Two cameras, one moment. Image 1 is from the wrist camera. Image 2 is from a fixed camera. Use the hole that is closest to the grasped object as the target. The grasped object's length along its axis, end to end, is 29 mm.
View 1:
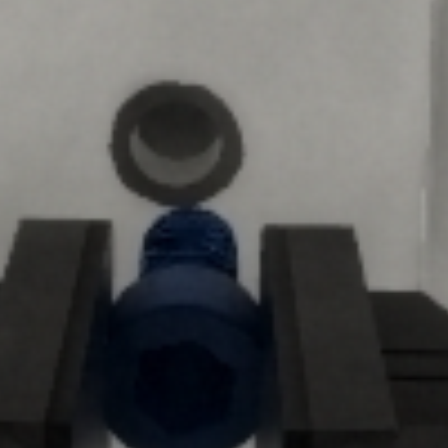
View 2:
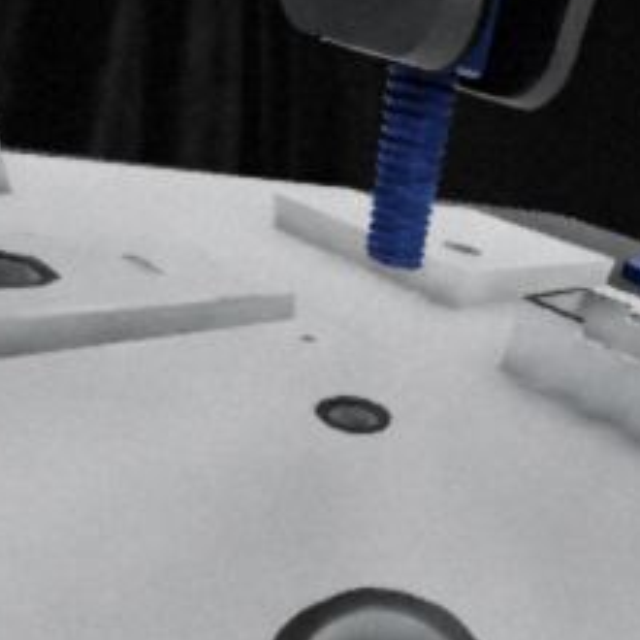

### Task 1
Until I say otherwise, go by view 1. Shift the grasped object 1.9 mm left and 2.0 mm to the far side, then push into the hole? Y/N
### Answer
No. That move goes the wrong way. Shift the grasped object 1.9 mm left and 2.0 mm to the near side. Then slide it straight in.
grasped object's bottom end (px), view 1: (189, 249)
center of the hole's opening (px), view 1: (176, 145)
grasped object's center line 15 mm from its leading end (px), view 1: (186, 316)
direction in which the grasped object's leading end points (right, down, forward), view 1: [0.00, -0.19, 0.98]
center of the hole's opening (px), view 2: (354, 413)
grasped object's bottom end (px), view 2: (393, 259)
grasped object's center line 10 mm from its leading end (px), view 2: (407, 172)
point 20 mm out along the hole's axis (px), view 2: (369, 291)
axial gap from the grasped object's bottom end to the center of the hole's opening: 24.8 mm
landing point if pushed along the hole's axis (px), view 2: (370, 416)
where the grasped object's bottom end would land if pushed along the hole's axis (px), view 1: (194, 166)
